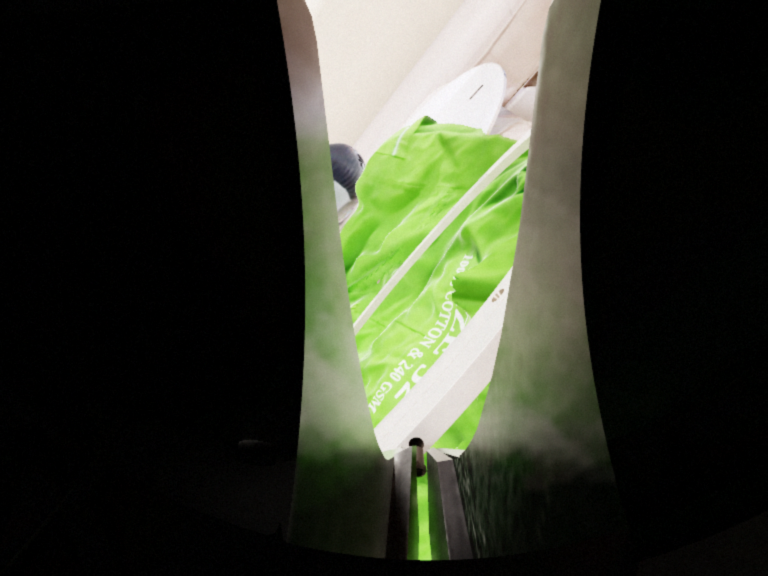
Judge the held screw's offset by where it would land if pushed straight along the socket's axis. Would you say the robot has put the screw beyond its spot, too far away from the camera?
Yes

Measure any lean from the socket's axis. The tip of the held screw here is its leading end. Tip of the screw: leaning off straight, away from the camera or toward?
Toward
